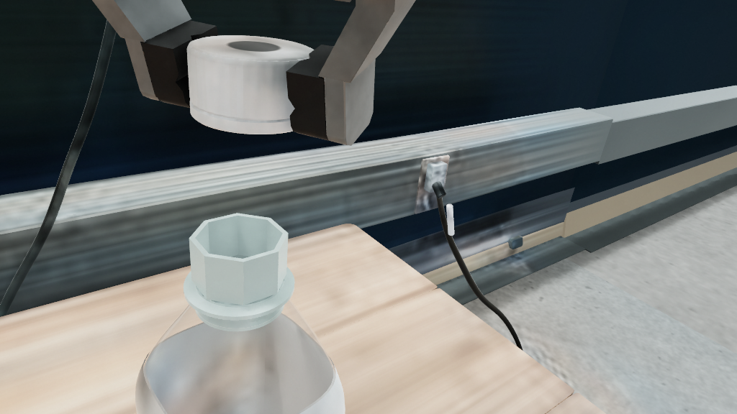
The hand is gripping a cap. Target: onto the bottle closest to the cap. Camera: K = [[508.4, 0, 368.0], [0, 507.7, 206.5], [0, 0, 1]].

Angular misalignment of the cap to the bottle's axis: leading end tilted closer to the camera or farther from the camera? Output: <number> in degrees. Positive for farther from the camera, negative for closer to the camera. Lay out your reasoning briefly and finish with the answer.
If it were straight, the cap would be seen about 73° from end-on
It's seen about 72° from end-on
Its top leans 73 - 72 = 1° closer to the camera, so its leading end points farther from the camera
So: +1
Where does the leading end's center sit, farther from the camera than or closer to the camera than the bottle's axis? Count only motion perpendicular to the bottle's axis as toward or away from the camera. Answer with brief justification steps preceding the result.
Leading end at (254, 114), bottle at (240, 235)
Gap along the axis ≈ 31.9 mm
Pushed straight on, it lands at (254, 220)
Its miss has a component of 14.2 px farther from the camera
Scale that way ≈ 1.76 px/mm
Offset = 14.2 / 1.76 = 8.1 mm
So: Farther
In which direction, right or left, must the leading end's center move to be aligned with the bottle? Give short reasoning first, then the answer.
Leading end at (254, 114), bottle at (240, 235)
Gap along the axis ≈ 31.9 mm
Pushed straight on, it lands at (254, 220)
Its miss has a component of 13.9 px right
Scale that way ≈ 3.64 px/mm
Offset = 13.9 / 3.64 = 3.8 mm
So: Left
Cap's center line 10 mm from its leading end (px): (254, 76)
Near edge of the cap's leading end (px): (255, 135)
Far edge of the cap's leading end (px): (253, 97)
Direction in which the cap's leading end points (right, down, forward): [-0.10, 0.89, 0.45]
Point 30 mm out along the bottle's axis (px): (238, 131)
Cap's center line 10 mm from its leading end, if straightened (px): (254, 76)
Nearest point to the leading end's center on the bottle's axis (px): (238, 123)
